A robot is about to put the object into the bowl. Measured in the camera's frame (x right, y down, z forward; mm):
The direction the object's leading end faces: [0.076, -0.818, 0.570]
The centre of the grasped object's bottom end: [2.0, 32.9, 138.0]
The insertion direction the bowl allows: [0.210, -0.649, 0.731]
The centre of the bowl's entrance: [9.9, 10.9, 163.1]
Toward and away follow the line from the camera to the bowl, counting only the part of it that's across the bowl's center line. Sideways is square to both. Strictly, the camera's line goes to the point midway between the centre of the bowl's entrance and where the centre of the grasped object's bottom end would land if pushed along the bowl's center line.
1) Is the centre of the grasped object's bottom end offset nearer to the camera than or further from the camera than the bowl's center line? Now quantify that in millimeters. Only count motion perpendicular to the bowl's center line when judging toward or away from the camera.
Nearer, 0.1 mm
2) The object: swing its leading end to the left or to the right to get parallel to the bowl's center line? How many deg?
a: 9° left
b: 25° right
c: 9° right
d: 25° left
c
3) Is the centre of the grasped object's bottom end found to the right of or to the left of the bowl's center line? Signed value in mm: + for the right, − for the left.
-0.7
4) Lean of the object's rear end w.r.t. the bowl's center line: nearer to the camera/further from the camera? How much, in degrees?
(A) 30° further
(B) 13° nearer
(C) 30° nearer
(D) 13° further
D
